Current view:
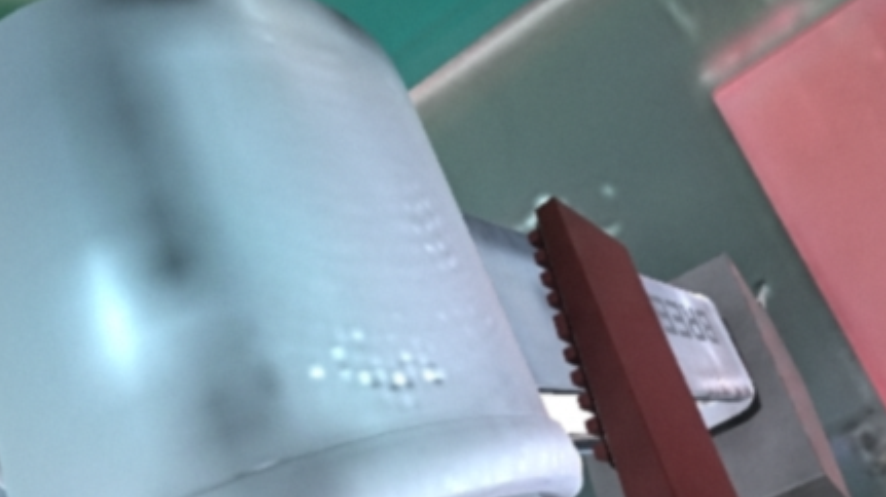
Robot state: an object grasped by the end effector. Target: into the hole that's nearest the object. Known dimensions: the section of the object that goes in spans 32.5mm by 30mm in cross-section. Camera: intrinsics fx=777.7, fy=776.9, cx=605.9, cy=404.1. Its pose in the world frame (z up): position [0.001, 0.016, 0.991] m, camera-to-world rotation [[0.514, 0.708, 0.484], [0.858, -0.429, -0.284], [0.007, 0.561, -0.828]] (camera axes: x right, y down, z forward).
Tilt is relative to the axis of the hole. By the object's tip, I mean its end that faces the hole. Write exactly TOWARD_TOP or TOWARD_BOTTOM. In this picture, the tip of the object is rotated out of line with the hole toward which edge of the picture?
TOWARD_TOP
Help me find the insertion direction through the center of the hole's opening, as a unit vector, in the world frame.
[0.85, 0.00, -0.53]
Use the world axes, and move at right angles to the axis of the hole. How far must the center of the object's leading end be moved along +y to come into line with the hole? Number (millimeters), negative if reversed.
-1.7
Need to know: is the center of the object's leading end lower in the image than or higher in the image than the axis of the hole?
lower
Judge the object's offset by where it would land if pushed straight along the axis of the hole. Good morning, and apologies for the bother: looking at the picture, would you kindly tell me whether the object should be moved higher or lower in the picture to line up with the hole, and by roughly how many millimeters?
Higher, by 0.9 mm
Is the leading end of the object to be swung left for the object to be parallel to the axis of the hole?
yes
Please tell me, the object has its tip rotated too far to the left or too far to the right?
Too far to the right.
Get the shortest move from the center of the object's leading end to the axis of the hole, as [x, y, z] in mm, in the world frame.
[-0.8, -1.7, -1.3]
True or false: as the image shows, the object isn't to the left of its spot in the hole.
True
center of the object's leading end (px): (683, 371)
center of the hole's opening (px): (691, 383)
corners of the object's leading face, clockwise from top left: (612, 344), (706, 287), (762, 401), (661, 454)
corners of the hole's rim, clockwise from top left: (623, 358), (721, 308), (766, 412), (659, 461)
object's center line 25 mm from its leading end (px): (640, 366)
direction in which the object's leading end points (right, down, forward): [0.48, 0.01, 0.88]
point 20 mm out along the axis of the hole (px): (663, 357)
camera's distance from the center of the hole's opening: 21.1 cm
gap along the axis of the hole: 11.4 mm
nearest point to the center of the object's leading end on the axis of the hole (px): (676, 369)
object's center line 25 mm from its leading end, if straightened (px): (645, 335)
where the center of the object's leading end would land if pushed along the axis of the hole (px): (698, 385)
